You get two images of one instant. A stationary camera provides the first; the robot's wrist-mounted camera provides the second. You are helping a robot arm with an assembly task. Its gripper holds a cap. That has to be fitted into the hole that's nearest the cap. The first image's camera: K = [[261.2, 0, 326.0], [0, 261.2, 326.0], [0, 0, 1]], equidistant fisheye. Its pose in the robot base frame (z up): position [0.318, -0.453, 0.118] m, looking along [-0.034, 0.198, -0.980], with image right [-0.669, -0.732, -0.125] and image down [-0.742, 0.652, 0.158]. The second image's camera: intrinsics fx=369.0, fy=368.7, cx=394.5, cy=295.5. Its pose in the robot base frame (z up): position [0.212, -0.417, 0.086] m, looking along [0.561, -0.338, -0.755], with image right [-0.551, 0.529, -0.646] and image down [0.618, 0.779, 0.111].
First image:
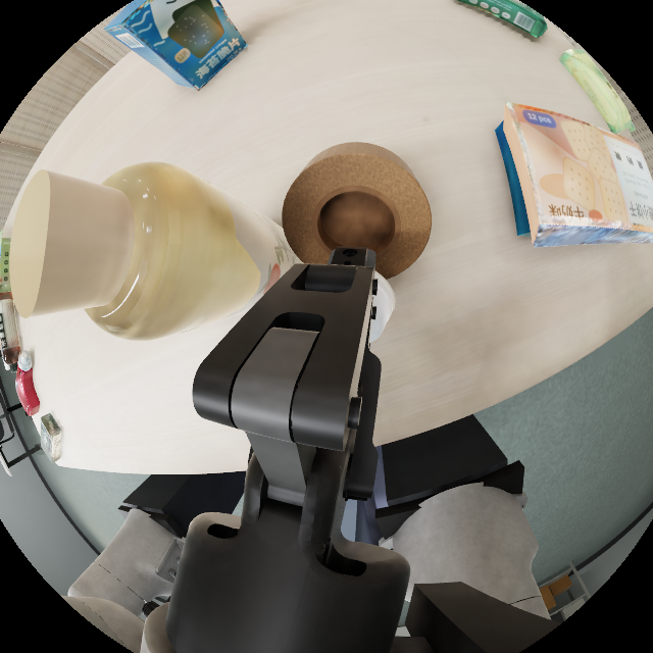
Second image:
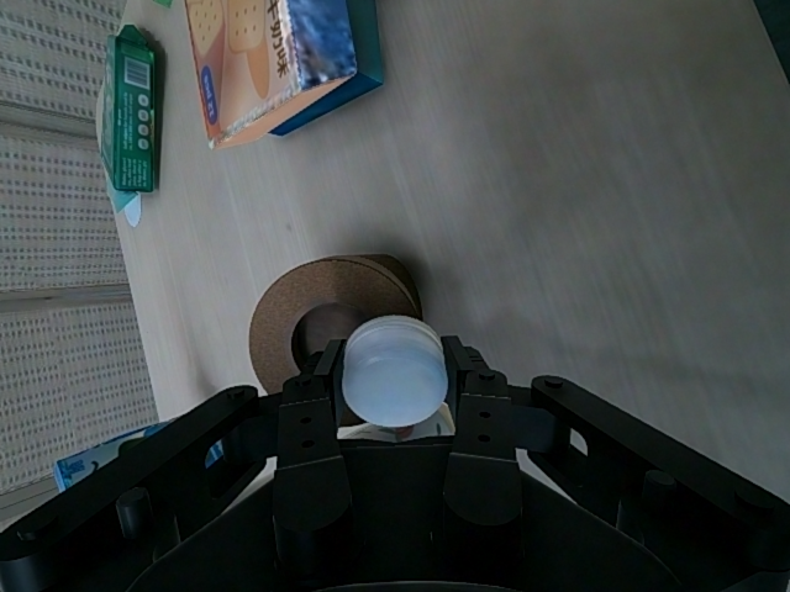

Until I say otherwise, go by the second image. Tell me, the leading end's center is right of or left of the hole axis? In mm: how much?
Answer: 26 mm right

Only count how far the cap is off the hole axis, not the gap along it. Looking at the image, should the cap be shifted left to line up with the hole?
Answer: Yes

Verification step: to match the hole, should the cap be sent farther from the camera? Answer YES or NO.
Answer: YES

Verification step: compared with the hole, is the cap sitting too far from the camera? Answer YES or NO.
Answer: NO

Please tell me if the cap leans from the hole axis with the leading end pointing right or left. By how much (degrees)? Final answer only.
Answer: 6 degrees left

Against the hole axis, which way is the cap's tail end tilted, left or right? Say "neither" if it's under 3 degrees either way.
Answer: Right

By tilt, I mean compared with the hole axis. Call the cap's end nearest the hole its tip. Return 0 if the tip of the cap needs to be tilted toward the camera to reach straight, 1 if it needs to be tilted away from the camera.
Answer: 1

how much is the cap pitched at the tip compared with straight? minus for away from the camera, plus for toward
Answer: +19°
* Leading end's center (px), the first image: [359, 293]
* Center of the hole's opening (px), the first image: [356, 227]
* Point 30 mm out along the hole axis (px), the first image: [353, 257]
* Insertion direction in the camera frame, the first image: [0.12, -0.76, 0.64]
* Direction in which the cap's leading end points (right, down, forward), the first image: [0.45, -0.71, 0.54]
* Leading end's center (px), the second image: [394, 356]
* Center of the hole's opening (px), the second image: [336, 346]
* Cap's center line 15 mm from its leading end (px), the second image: [394, 381]
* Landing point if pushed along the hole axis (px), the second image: [393, 340]
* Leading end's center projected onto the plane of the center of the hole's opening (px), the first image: [360, 267]

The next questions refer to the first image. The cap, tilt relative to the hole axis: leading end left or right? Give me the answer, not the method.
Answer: Right

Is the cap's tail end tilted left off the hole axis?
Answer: Yes
